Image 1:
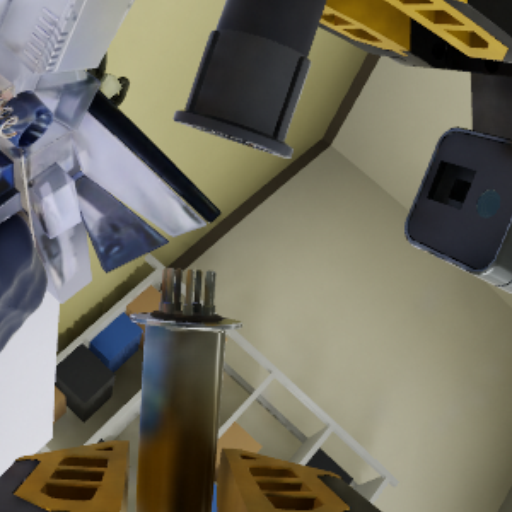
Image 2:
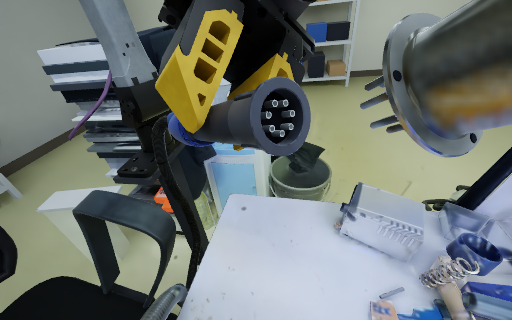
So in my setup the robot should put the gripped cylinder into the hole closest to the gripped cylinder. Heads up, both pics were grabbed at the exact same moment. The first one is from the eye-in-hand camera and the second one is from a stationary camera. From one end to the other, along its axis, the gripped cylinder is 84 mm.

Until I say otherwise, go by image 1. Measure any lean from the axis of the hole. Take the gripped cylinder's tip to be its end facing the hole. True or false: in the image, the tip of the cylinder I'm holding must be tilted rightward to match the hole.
True
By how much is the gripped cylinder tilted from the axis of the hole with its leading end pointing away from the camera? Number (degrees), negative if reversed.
12.0
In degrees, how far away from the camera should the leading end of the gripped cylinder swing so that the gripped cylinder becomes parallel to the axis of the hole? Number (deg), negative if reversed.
-12.0
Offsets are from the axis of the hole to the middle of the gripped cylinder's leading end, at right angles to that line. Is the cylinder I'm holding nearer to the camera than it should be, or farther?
It's farther than it should be.
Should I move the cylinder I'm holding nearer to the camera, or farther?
I should move it nearer.
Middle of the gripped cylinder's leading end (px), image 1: [190, 269]
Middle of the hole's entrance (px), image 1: [231, 139]
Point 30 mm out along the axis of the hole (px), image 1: [193, 253]
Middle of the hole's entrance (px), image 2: [283, 117]
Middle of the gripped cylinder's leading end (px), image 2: [379, 107]
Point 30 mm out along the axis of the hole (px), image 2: [357, 111]
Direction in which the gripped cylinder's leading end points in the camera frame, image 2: [-0.34, 0.12, 0.93]
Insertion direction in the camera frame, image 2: [-0.55, -0.11, 0.83]
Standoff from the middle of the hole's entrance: 34.5 mm
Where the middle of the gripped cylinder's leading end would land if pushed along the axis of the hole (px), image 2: [288, 116]
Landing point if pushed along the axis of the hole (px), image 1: [233, 140]
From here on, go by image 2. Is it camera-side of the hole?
No.
